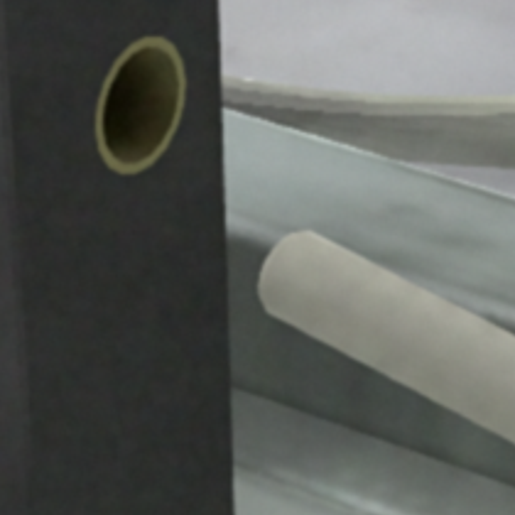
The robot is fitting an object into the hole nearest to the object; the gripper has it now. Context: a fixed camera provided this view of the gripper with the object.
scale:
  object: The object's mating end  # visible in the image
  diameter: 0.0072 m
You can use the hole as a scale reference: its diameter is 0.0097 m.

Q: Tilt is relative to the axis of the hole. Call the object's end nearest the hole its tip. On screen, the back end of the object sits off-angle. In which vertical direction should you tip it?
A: Up
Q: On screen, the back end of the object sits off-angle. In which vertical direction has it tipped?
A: Down
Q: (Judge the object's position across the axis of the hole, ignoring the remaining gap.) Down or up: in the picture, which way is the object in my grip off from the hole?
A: down
